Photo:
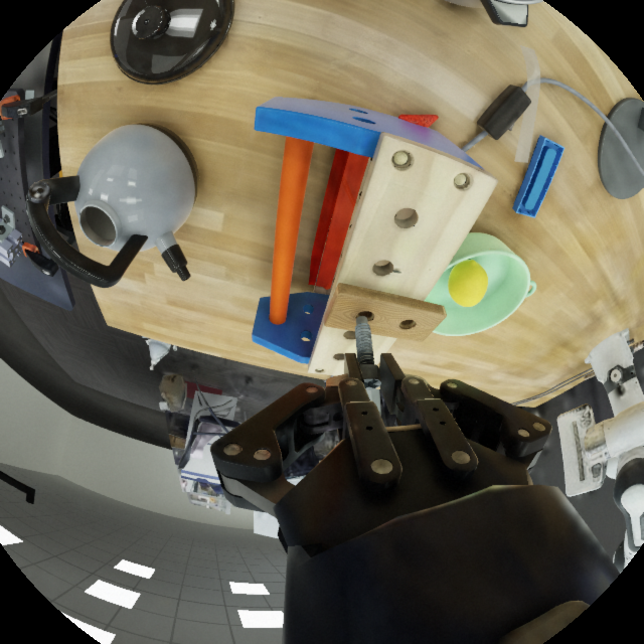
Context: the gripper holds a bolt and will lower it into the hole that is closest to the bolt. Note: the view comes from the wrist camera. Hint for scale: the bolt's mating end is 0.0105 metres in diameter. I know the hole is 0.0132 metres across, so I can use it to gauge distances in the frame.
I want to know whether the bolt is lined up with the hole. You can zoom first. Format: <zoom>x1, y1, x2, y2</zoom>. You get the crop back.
<zoom>300, 260, 410, 370</zoom>
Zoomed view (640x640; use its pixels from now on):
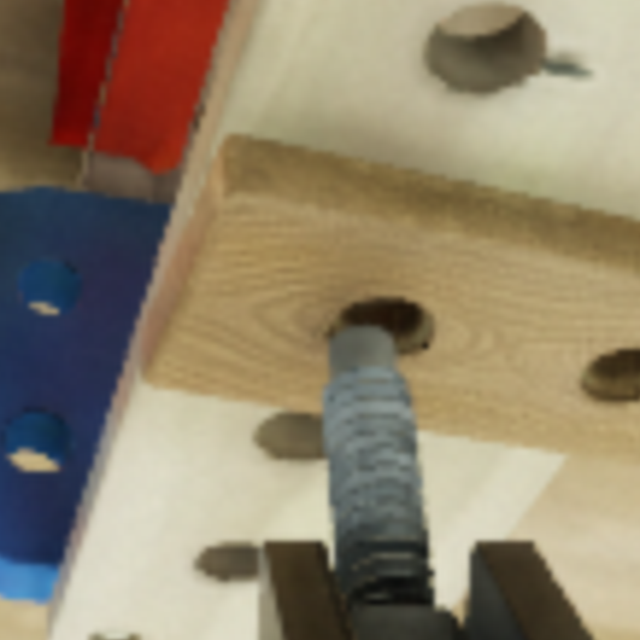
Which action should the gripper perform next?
Shift the bolt 2.7 mm right and 2.1 mm to the far side. Then guide it straight in.
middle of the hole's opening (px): (381, 332)
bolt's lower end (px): (361, 343)
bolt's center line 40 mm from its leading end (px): (388, 625)
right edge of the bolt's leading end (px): (394, 340)
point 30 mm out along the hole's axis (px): (398, 535)
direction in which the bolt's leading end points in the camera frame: [0.01, -0.79, 0.61]
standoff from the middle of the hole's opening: 3.1 mm
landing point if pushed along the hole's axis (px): (359, 324)
